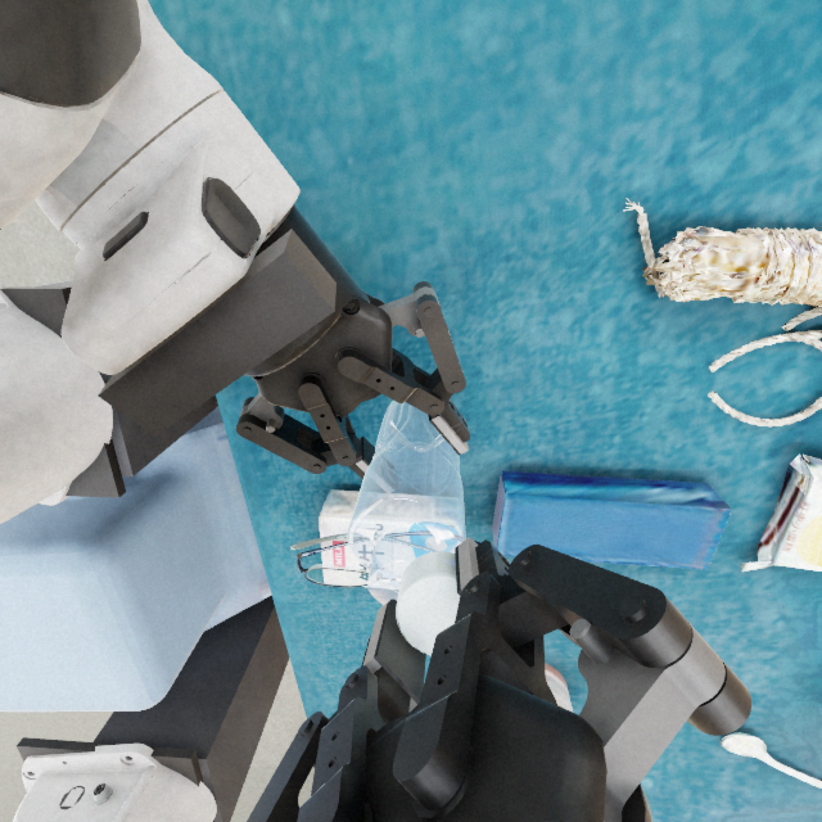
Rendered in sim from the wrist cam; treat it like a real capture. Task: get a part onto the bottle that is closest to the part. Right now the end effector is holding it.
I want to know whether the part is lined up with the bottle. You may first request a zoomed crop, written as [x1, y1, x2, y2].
[280, 440, 550, 710]
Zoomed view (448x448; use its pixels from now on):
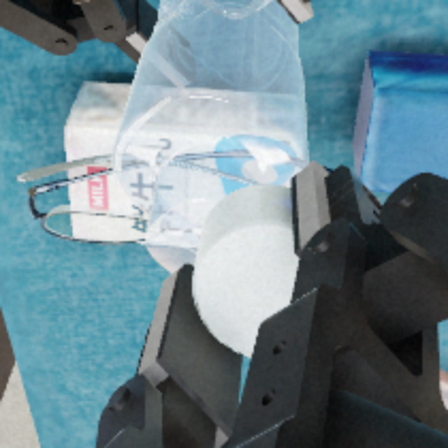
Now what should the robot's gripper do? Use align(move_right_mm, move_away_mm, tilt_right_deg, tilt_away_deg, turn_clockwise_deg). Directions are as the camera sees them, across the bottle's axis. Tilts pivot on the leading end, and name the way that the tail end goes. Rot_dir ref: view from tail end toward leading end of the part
align(-17.0, 5.6, 1, 13, 0)
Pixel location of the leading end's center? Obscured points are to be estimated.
[270, 250]
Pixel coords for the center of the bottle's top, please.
[201, 245]
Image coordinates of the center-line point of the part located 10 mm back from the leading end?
[269, 273]
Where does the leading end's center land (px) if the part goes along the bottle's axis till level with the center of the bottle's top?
[270, 233]
